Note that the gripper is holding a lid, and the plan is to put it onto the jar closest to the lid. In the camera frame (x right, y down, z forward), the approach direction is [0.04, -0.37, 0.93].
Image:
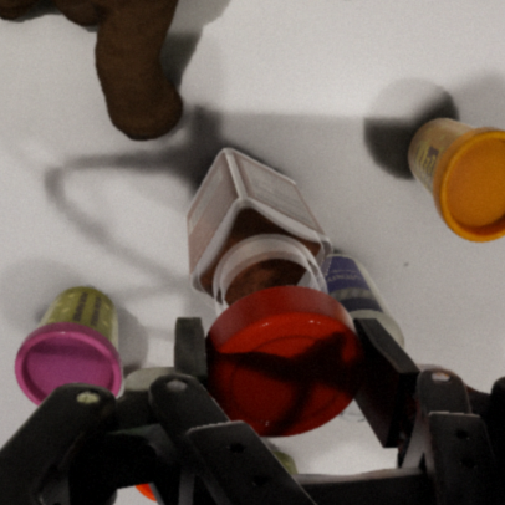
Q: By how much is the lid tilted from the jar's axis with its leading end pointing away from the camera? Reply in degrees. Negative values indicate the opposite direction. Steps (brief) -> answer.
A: If it were straight, the lid would be seen about 35° from end-on
It's seen about 40° from end-on
Its tail end leans 40 - 35 = 5° further from the camera, so its leading end points nearer to the camera
=> -5
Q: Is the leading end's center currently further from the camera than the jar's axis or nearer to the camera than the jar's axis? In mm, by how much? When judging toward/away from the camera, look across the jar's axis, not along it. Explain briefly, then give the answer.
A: Leading end at (279, 351), jar at (272, 304)
Gap along the axis ≈ 31.9 mm
Pushed straight on, it lands at (265, 297)
Its miss has a component of 8.6 px nearer to the camera
Scale that way ≈ 2.6 px/mm
Offset = 8.6 / 2.6 = 3.3 mm
=> Nearer, 3.3 mm
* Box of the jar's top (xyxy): [215, 251, 328, 351]
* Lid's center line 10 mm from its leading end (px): (285, 373)
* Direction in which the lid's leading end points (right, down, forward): [0.02, -0.44, 0.90]
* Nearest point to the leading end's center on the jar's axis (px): (288, 358)
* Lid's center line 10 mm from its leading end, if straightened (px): (285, 371)
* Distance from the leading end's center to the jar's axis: 3.7 mm
